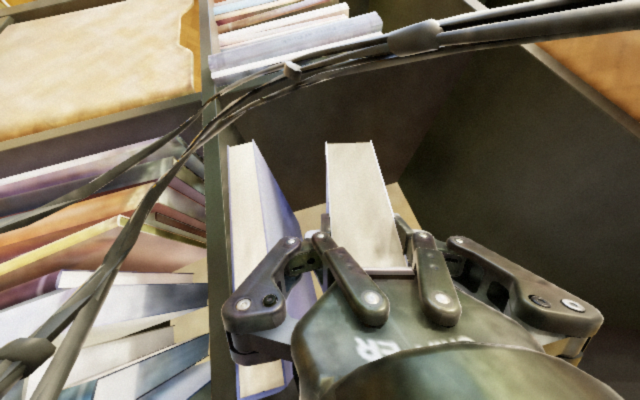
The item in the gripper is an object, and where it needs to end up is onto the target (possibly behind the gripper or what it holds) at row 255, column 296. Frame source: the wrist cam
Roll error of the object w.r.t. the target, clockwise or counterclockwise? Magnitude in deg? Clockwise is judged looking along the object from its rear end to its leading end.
clockwise, 9°
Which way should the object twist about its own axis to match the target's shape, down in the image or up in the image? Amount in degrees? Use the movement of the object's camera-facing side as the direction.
down, 9°
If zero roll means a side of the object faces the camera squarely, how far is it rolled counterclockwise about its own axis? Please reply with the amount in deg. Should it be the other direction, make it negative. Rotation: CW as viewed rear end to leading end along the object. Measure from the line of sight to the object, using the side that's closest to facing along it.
-19
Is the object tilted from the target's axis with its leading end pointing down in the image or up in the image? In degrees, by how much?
up, 15°
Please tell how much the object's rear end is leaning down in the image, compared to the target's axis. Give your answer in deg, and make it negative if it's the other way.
15
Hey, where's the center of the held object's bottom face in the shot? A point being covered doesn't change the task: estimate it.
(328, 263)
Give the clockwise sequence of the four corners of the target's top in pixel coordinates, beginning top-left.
(252, 137), (299, 223), (324, 327), (288, 387)
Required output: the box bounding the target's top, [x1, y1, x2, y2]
[252, 137, 324, 387]
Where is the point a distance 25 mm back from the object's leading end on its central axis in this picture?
(347, 262)
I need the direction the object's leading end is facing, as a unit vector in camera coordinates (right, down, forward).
[-1.00, 0.03, 0.02]
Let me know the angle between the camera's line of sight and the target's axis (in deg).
81°
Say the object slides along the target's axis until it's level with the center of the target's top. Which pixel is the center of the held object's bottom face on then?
(299, 272)
